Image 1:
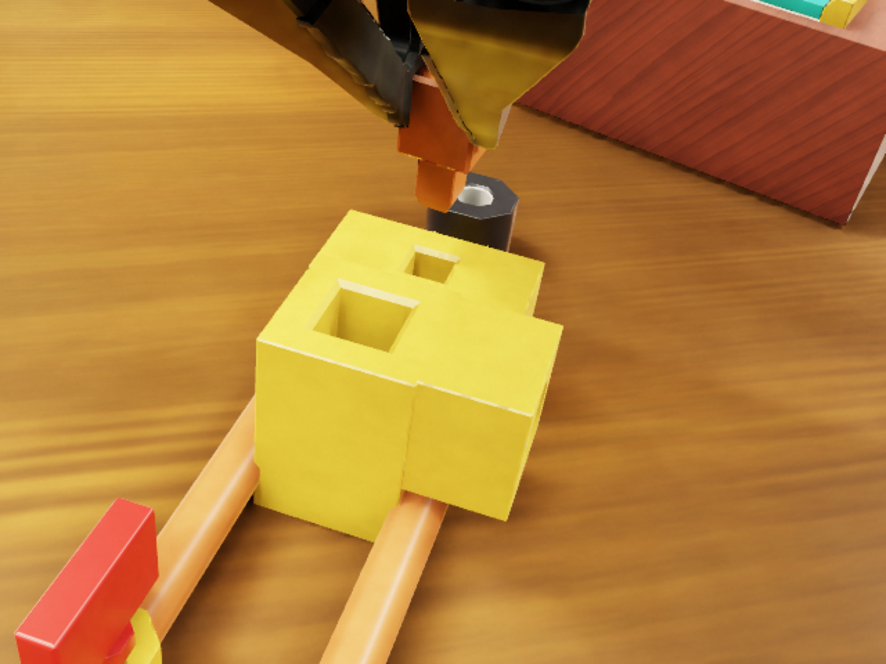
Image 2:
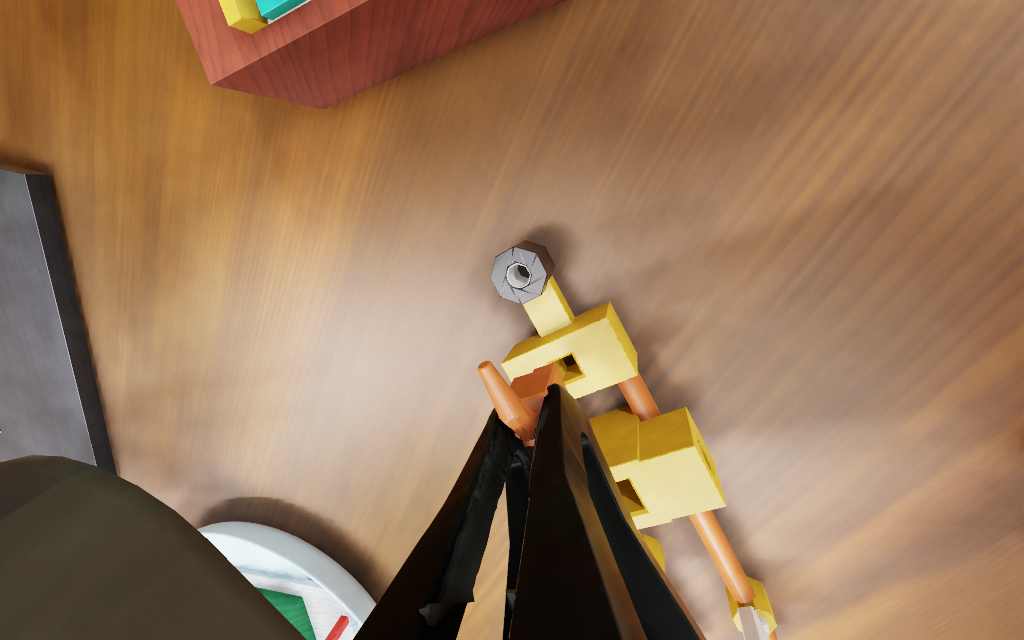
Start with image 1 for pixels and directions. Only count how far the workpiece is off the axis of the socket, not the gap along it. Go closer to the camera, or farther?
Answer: Closer.

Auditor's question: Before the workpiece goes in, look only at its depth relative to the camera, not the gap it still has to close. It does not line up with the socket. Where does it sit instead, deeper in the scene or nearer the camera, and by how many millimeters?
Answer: Deeper in the scene, 5.6 mm

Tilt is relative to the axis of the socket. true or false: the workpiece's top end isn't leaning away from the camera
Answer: true

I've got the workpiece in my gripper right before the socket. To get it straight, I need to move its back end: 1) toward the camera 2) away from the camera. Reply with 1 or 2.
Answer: 2

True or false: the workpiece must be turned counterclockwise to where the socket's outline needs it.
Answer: True

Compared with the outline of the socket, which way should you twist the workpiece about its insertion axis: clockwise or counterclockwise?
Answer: Twist it counterclockwise.
